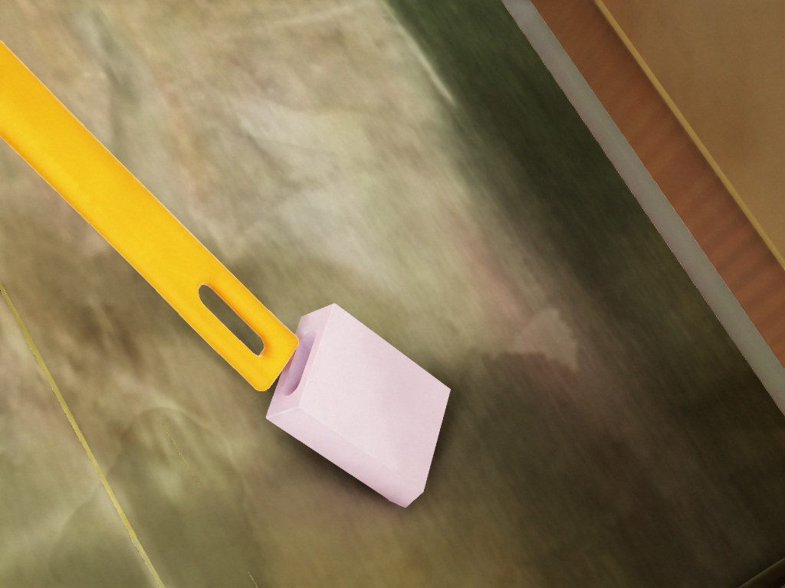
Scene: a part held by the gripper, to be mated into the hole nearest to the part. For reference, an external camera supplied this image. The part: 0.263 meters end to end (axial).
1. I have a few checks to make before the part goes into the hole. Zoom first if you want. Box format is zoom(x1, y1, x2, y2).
zoom(0, 190, 350, 540)
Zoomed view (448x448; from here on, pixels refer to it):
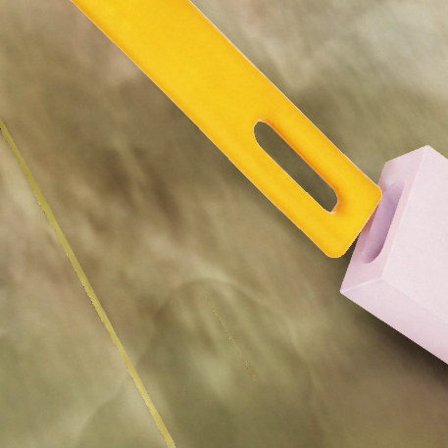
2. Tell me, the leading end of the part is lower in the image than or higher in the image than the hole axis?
lower
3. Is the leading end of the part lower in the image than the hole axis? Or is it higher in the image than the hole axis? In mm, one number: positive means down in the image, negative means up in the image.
4.0
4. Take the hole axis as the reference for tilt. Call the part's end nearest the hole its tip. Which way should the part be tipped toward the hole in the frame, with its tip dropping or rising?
rising
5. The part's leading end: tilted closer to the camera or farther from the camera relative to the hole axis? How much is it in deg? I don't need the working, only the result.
10° closer
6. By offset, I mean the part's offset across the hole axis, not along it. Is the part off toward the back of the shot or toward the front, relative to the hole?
Toward the back
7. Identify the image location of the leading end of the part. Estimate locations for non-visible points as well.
[361, 228]
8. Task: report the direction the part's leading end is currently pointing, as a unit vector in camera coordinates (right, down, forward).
[0.65, 0.70, 0.29]
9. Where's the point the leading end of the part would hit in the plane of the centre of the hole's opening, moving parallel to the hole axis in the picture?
[369, 234]
